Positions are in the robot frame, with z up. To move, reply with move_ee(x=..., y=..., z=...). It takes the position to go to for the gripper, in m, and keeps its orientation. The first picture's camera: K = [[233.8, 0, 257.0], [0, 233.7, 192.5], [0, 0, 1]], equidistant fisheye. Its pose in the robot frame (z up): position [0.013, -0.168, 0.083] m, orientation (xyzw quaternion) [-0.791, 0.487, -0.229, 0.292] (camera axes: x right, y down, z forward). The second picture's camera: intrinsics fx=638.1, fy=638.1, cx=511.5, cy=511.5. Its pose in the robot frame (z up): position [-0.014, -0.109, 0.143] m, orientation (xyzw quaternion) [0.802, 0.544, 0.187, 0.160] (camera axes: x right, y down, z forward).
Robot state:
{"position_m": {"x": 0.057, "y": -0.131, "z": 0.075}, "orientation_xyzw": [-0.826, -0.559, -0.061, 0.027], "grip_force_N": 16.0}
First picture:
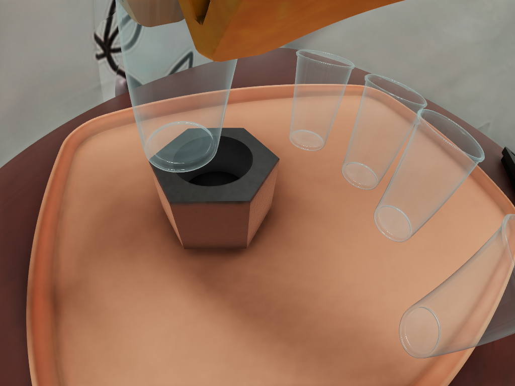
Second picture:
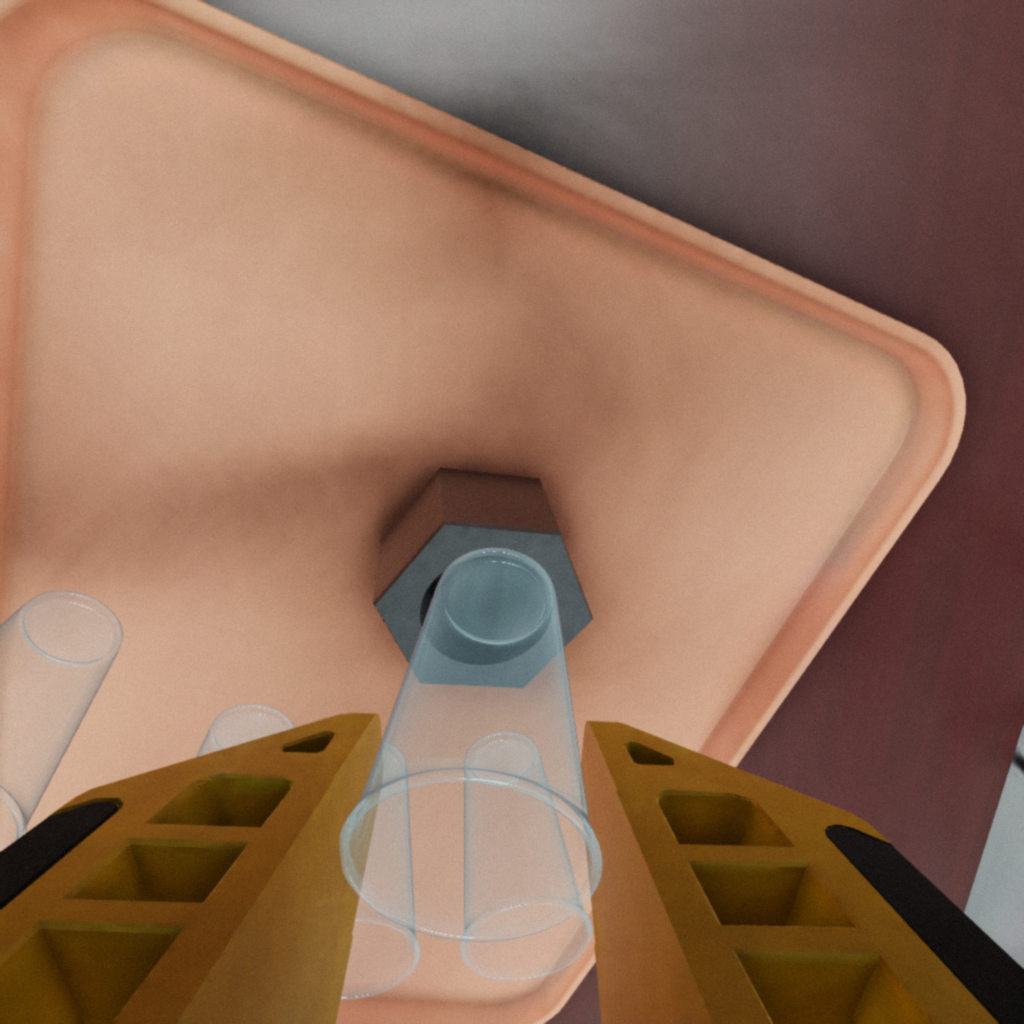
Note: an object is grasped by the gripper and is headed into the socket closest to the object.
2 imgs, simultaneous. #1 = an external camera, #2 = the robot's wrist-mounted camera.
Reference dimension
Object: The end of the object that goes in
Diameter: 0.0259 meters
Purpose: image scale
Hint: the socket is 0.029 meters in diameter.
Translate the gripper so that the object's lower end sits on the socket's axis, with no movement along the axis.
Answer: move_ee(x=0.067, y=-0.136, z=0.075)
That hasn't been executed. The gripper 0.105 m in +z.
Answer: move_ee(x=0.057, y=-0.131, z=0.180)
